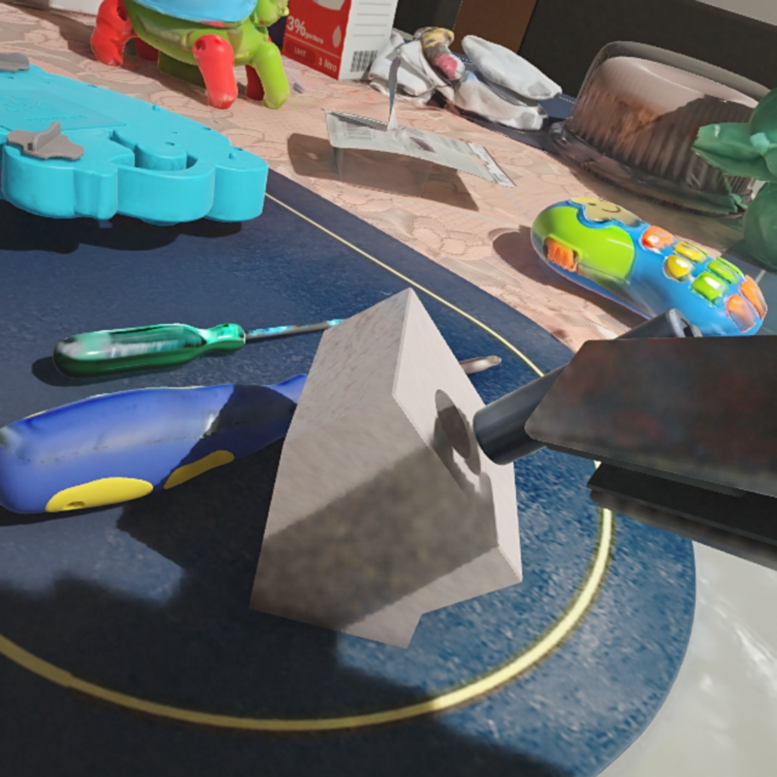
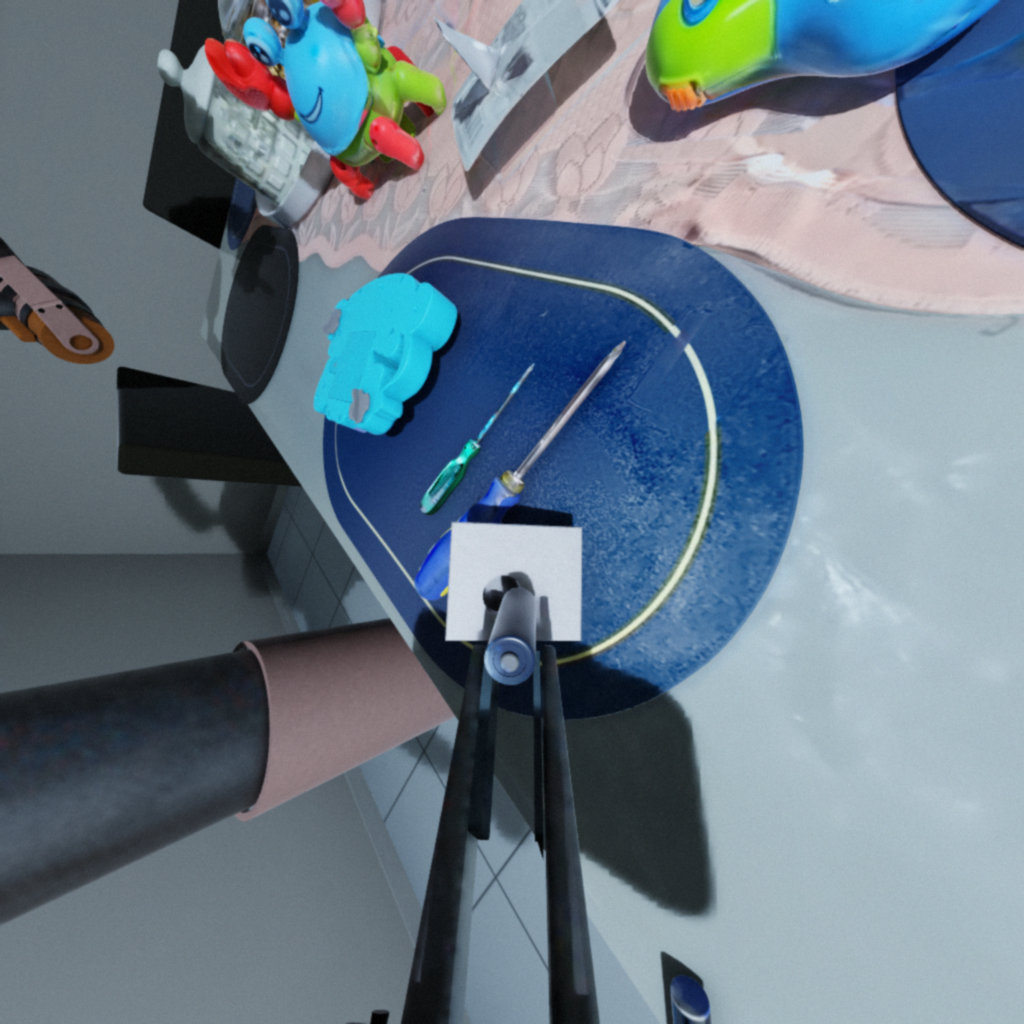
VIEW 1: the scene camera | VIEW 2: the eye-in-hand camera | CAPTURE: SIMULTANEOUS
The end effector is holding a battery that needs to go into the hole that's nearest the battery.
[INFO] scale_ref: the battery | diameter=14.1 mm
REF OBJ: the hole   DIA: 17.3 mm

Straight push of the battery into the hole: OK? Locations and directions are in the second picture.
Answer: No. Tilt the battery's rear end 11 degrees right and 9 degrees toward the top of the picture, pivoting on its leading end. Move the battery 6.0 mm left and 2.6 mm toward the top of the picture. Then guide it straight in.
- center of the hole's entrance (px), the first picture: [453, 423]
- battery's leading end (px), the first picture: [490, 438]
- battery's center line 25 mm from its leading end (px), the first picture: [584, 392]
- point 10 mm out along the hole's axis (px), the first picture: [491, 407]
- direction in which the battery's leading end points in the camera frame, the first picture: [-0.71, 0.43, 0.56]
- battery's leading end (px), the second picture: [518, 603]
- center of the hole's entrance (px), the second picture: [503, 595]
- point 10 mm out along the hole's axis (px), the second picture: [505, 598]
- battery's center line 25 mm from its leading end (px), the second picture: [515, 627]
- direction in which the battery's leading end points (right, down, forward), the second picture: [0.07, -0.05, 1.00]
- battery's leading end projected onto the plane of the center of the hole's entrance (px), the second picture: [516, 601]
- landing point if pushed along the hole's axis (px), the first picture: [465, 448]
